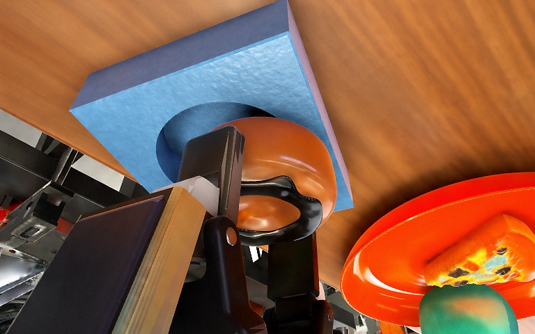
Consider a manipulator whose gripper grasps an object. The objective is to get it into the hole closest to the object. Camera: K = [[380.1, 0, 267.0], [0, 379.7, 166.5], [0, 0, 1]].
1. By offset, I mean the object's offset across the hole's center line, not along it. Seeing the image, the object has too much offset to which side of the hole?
The right

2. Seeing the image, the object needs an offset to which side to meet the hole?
The left

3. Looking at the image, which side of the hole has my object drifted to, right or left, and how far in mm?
Right, 13.5 mm

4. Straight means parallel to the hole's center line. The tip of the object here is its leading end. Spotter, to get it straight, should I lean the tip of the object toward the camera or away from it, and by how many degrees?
Away from the camera, 3°

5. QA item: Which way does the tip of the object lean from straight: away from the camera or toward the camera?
The tip leans 3° toward the camera.

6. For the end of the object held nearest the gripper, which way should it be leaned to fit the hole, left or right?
left
